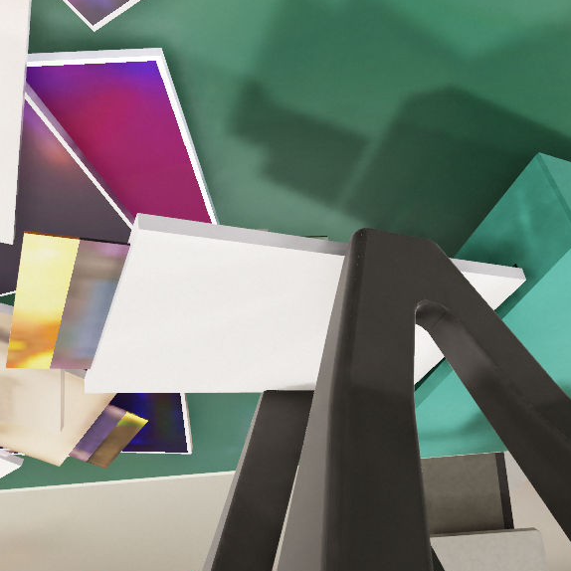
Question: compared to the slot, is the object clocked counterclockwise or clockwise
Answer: clockwise
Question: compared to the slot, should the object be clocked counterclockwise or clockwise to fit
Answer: counterclockwise
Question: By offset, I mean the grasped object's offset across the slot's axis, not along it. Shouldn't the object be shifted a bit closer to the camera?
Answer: No
